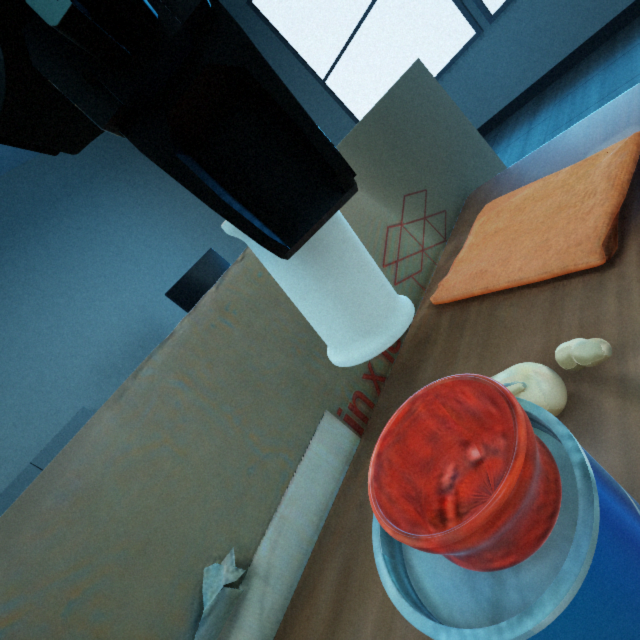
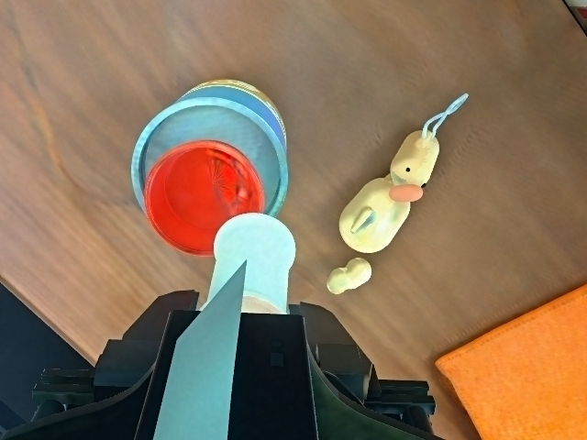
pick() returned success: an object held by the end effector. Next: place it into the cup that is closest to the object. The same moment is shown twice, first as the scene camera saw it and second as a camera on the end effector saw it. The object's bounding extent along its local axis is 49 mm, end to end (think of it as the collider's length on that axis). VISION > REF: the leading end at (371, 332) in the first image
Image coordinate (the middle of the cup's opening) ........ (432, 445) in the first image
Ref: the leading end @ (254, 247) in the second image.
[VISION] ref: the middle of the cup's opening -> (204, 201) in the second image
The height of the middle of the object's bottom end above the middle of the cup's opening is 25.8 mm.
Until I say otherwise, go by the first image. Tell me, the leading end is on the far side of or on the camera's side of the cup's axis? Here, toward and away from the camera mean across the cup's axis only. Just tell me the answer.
far side
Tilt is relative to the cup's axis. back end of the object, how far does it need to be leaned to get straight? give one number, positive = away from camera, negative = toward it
+3°
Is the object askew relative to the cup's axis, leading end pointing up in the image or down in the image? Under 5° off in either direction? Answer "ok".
down
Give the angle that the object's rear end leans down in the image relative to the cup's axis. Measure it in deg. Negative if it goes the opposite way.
-10
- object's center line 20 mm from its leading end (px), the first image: (332, 280)
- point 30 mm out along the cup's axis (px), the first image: (351, 377)
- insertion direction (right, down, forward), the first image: [0.73, 0.64, 0.25]
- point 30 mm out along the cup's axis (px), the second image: (193, 226)
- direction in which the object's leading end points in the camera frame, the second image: [0.02, -0.48, 0.87]
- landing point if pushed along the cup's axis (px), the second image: (258, 224)
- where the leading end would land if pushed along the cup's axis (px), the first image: (428, 384)
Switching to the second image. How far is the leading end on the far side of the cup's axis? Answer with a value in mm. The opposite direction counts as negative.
3.5
